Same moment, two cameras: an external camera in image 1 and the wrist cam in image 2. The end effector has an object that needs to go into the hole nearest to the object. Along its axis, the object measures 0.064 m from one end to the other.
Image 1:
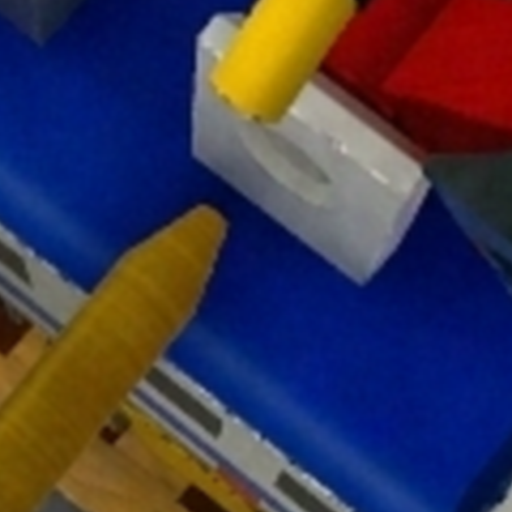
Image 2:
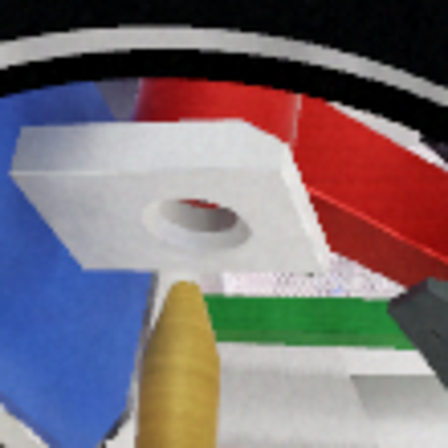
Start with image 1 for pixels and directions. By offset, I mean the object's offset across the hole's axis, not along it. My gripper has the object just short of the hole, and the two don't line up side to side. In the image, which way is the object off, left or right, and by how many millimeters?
Left, 2 mm
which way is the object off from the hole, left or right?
left
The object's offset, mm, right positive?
-2 mm
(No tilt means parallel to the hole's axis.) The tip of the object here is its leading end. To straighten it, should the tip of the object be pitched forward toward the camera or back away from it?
The tip should be pitched forward toward the camera.
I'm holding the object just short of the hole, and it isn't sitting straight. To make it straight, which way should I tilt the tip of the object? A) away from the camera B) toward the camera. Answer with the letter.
B
